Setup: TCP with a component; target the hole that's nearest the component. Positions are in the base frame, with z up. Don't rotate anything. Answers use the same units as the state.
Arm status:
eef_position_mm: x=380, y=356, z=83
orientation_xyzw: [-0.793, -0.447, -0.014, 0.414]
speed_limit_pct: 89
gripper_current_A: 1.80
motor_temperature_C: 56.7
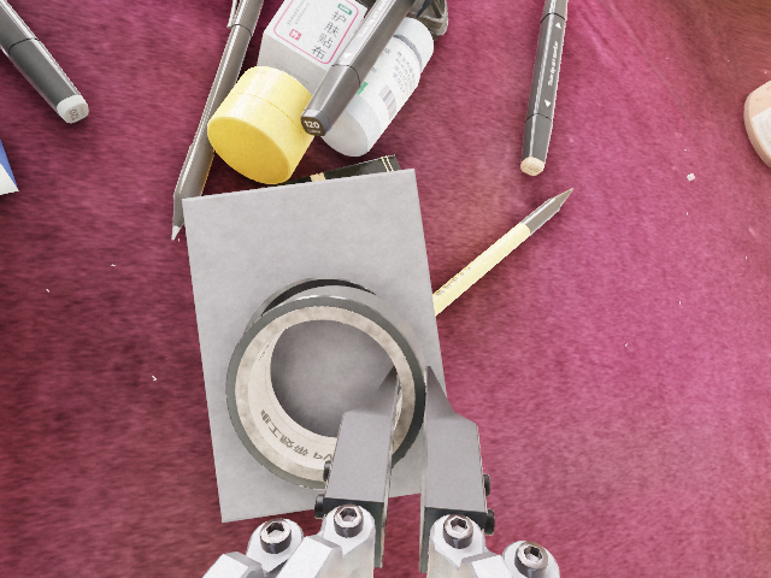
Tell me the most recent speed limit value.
89%
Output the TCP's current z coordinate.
83 mm
